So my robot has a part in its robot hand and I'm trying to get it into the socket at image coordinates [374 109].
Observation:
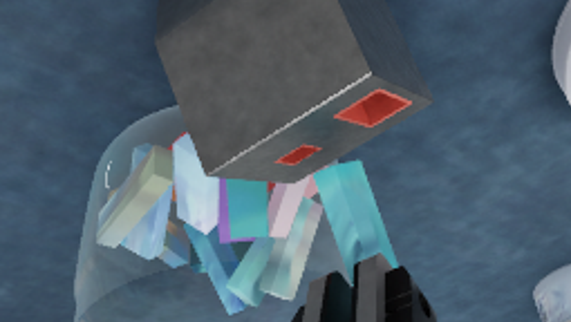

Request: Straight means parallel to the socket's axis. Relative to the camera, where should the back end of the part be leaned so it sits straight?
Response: Toward the camera
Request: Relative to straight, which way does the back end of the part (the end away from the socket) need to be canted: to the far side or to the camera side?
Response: Camera side
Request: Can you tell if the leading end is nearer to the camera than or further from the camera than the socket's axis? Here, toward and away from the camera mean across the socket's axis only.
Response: further
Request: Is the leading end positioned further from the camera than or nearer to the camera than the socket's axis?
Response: further
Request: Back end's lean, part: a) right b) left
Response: b
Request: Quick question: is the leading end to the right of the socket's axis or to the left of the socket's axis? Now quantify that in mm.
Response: 16 mm left
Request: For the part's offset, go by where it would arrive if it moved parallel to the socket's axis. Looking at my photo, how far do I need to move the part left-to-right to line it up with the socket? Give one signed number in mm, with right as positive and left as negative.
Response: +16 mm
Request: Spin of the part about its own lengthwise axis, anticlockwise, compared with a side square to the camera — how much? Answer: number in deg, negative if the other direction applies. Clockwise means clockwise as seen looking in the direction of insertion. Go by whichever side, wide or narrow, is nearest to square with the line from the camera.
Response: +33
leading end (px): (336, 166)
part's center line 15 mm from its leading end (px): (355, 217)
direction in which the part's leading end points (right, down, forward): [-0.34, -0.94, 0.05]
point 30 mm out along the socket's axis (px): (421, 210)
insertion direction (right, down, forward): [-0.40, -0.88, 0.24]
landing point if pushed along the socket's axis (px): (326, 141)
